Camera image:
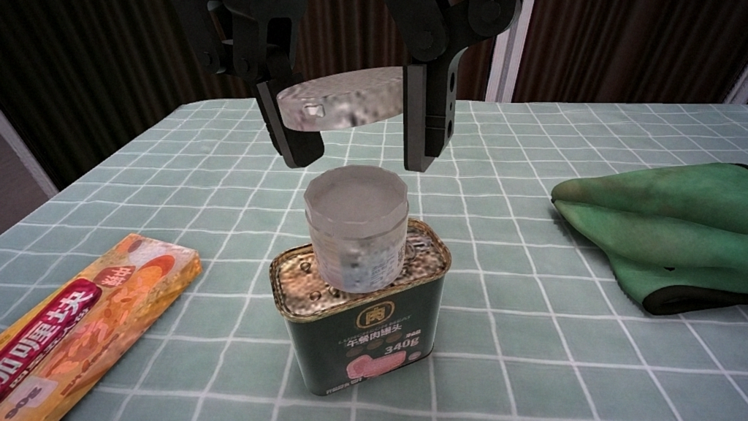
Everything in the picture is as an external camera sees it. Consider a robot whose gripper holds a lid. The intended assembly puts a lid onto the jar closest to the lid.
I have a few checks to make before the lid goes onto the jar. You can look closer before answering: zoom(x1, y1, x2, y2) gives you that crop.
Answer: zoom(230, 50, 490, 310)
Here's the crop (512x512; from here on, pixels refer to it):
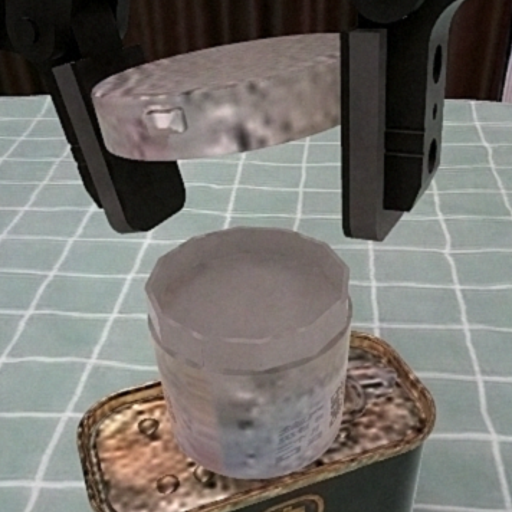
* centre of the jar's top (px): (248, 277)
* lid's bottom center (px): (239, 117)
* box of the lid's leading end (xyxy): [106, 83, 375, 161]
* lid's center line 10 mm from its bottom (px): (230, 66)
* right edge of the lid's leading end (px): (372, 93)
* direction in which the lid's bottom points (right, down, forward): [0.16, 0.86, 0.48]
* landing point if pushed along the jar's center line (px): (249, 276)
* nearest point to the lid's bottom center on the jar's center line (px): (238, 118)
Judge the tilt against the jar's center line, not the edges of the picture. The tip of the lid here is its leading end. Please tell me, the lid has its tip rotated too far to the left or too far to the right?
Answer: Too far to the right.
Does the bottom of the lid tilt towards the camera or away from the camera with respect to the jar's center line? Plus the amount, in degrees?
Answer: towards, 9°
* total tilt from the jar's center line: 12°
